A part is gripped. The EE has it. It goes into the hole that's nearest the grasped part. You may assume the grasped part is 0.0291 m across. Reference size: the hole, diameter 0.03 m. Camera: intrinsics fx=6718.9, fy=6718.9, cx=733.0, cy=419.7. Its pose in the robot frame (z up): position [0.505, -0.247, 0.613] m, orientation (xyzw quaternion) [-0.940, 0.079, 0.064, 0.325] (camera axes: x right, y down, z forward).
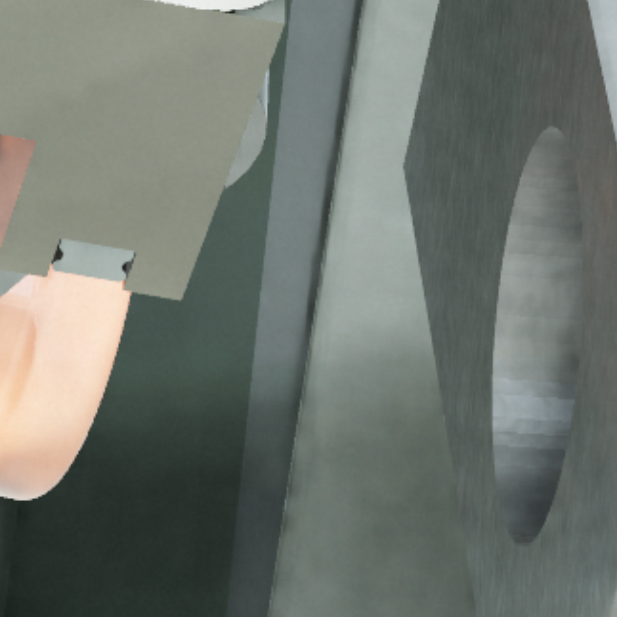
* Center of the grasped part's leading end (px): (87, 303)
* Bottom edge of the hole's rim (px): (521, 547)
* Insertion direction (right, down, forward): [0.97, 0.07, 0.23]
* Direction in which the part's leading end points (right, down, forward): [0.93, 0.21, 0.31]
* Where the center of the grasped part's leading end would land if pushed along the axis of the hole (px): (536, 335)
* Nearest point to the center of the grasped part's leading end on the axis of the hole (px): (87, 304)
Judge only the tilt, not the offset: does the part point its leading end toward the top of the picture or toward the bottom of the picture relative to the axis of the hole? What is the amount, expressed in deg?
Down, 9°
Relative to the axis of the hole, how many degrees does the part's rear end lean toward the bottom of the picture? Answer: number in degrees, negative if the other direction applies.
-9
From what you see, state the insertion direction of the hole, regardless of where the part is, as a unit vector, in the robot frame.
[0.92, -0.01, -0.39]
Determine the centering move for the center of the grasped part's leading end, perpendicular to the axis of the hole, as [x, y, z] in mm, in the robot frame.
[0.0, 0.0, -0.1]
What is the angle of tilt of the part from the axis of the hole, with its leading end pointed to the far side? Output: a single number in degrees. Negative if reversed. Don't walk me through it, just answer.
5
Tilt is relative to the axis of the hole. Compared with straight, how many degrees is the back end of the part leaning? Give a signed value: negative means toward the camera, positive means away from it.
-5°
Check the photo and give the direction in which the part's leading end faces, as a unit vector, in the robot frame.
[0.85, -0.07, -0.53]
